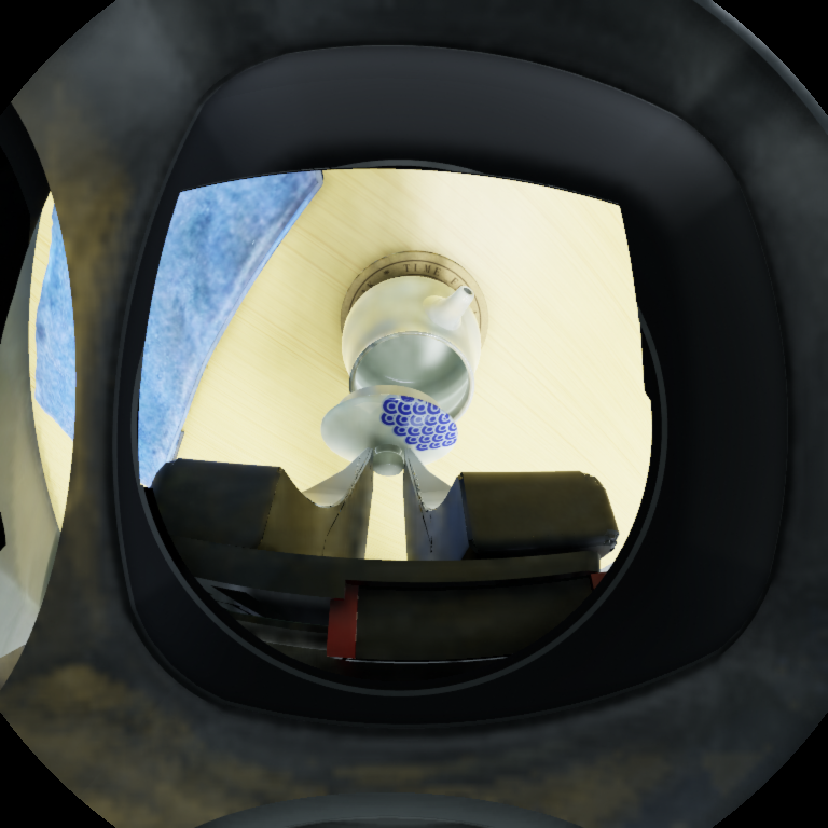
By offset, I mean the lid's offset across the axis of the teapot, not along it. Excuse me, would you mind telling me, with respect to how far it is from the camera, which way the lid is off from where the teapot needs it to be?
Too far from the camera

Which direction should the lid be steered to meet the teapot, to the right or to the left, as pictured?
It should be steered to the right.

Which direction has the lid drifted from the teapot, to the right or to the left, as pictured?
It has drifted to the left.

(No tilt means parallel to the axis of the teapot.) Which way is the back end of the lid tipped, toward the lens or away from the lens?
Away from the lens
